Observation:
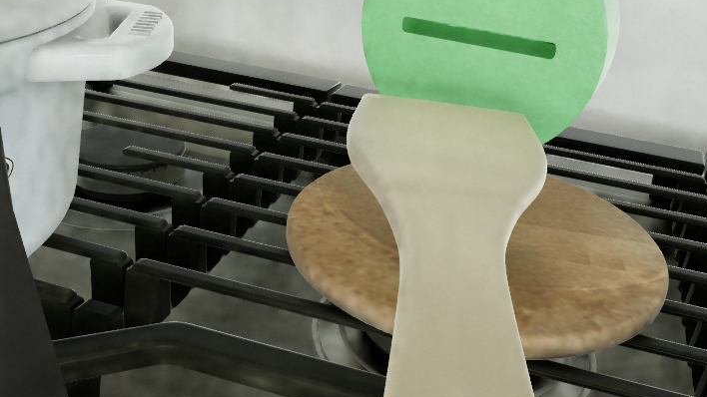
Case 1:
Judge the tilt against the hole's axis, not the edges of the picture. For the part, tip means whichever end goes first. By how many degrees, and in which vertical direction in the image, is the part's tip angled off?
2° down
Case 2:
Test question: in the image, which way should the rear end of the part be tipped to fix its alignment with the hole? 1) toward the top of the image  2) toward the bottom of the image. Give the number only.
2
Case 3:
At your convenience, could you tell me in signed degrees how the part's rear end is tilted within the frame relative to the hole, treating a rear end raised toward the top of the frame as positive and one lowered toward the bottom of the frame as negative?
+2°
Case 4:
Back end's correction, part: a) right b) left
b
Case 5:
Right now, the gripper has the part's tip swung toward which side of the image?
Left
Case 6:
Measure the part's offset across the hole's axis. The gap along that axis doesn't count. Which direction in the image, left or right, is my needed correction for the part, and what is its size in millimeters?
Right, 1.5 mm
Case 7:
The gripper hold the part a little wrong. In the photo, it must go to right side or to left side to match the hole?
Right side
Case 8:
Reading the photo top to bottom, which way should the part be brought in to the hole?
Toward the top
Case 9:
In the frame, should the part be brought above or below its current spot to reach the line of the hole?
Above
